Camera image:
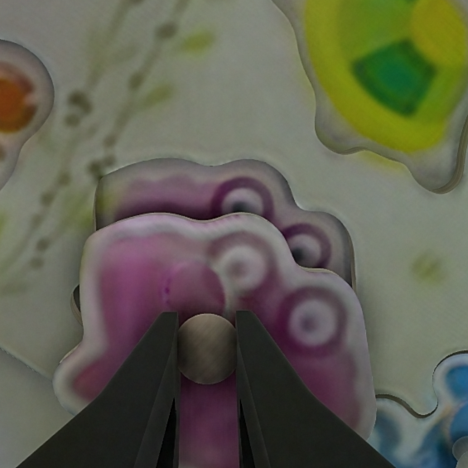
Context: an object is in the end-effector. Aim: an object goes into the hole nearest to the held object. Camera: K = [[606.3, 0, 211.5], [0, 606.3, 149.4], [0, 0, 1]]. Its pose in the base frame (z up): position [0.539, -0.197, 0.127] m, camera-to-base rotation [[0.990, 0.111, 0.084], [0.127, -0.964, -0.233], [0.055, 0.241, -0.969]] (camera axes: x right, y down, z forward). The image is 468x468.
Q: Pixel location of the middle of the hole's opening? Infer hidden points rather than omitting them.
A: (221, 279)
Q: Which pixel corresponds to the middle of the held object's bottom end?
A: (217, 347)
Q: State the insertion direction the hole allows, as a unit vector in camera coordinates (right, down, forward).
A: [-0.06, -0.24, 0.97]
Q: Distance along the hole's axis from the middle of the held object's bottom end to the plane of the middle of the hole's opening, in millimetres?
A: 13.3 mm
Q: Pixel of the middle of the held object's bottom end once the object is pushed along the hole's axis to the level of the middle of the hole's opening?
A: (213, 313)
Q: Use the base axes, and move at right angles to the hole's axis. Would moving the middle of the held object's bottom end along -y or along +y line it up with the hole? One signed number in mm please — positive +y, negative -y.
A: 8.1
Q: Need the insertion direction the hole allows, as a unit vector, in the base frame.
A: [0.00, 0.00, -1.00]
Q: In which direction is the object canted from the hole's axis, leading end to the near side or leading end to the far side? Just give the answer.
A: Far side
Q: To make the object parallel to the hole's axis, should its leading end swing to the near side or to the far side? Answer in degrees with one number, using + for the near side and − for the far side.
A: 14
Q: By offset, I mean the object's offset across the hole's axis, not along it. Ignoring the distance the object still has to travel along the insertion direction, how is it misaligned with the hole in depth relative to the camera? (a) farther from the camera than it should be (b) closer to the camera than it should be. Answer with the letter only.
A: a
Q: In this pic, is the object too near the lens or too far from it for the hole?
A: Too far
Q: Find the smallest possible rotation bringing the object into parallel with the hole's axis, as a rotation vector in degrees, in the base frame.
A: [14, 4, 0]
